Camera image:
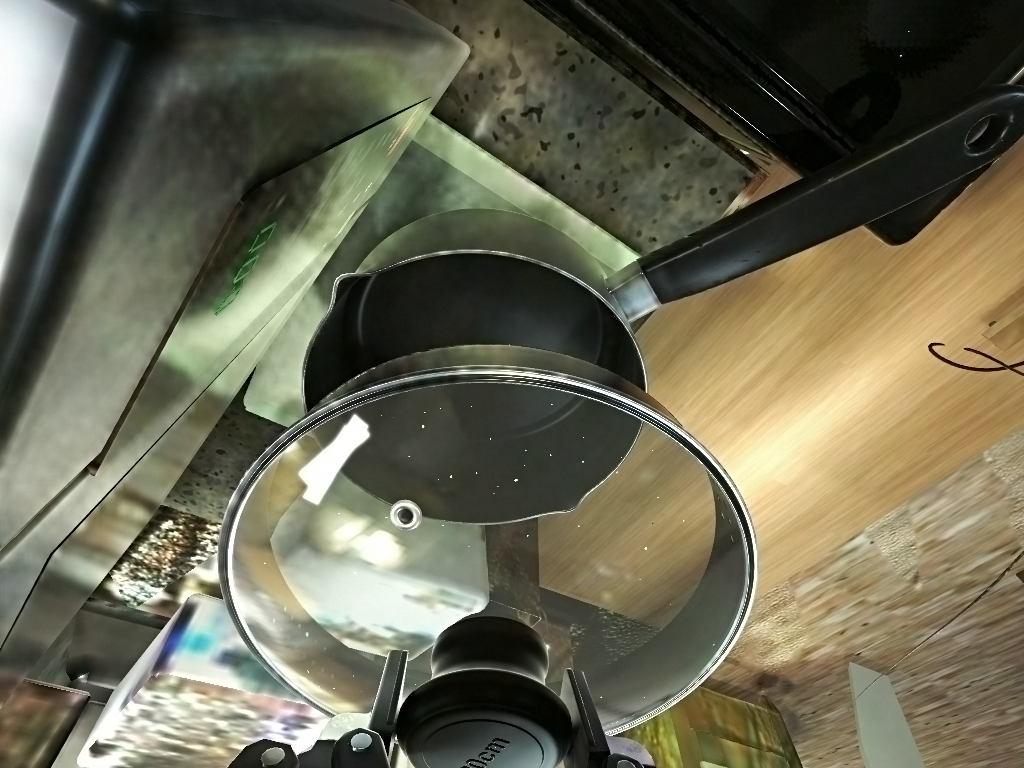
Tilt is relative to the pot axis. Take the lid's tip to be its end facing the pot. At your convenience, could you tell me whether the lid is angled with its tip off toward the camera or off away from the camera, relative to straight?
Away
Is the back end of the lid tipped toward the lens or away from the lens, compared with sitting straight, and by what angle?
Toward the lens, 8.8°
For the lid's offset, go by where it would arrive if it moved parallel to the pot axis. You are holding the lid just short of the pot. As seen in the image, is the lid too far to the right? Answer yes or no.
Yes
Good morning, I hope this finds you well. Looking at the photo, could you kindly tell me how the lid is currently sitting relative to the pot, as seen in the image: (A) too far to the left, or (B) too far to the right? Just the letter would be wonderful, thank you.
B
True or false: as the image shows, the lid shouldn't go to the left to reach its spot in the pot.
False
